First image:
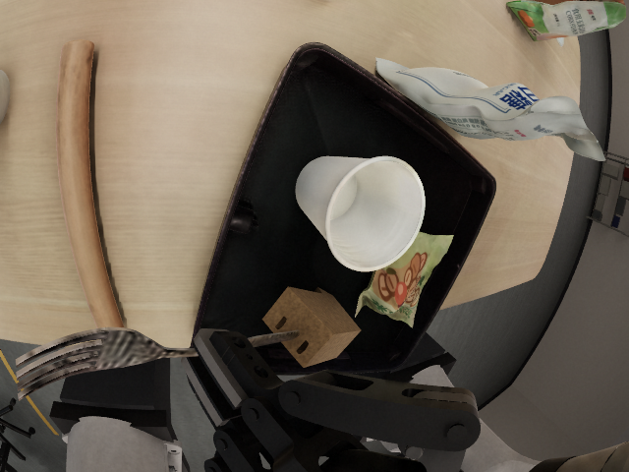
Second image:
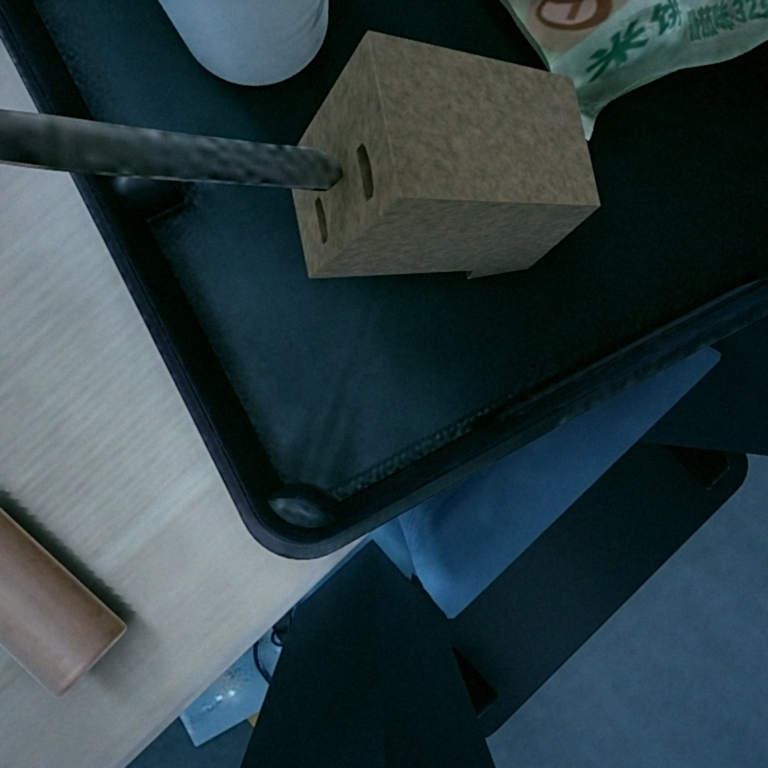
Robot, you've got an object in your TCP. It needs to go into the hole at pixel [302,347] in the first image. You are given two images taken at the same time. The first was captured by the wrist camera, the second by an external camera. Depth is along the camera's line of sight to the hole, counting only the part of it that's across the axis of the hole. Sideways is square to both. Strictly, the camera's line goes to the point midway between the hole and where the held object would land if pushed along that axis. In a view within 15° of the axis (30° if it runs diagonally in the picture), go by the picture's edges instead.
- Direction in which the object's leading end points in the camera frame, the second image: [0.82, -0.15, 0.56]

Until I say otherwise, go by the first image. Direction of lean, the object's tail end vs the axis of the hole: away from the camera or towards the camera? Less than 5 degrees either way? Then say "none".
none

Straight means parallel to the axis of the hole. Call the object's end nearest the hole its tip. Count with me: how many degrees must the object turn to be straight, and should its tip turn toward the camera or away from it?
2 degrees, toward the camera.

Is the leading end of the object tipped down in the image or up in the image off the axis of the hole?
Up

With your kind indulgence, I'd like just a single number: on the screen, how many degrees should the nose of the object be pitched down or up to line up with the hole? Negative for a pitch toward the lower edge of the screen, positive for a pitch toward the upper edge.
-3°
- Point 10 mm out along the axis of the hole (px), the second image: (323, 168)
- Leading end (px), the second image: (340, 170)
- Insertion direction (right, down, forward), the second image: [0.85, -0.15, 0.50]
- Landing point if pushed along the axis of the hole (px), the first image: (298, 334)
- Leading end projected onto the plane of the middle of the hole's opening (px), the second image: (344, 171)
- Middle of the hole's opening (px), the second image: (365, 171)
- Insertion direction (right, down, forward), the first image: [0.45, 0.27, 0.85]
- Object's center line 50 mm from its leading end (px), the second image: (94, 145)

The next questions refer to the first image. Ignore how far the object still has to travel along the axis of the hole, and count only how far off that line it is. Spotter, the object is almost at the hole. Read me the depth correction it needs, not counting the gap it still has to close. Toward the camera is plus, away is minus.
+1.8 mm

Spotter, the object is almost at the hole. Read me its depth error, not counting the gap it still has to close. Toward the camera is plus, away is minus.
-1.8 mm
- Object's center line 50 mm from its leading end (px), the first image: (256, 342)
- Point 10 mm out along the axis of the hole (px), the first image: (295, 349)
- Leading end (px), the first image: (298, 334)

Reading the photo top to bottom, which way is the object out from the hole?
Toward the top

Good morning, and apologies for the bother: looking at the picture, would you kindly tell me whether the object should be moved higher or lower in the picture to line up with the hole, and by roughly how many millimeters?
Lower, by 9.9 mm
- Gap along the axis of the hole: 1.1 mm
